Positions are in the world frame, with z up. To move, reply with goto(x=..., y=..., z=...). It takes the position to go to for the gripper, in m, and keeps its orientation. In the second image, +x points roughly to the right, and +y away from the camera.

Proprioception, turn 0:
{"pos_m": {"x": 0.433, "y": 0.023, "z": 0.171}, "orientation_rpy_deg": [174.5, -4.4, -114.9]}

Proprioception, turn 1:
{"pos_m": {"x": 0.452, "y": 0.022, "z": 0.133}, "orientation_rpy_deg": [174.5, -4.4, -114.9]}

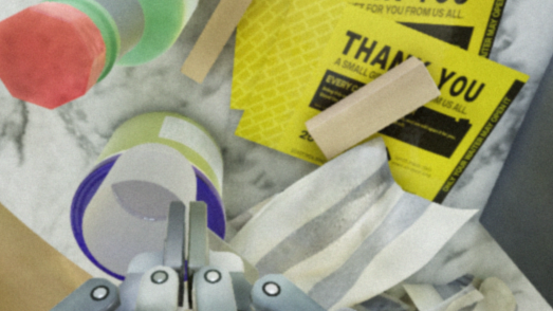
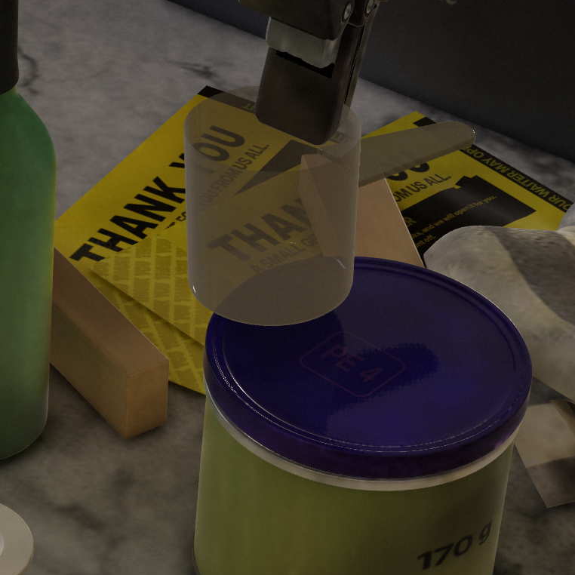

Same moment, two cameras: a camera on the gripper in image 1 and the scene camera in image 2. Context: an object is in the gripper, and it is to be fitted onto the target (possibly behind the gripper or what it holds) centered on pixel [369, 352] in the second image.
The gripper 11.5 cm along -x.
goto(x=0.337, y=0.022, z=0.133)
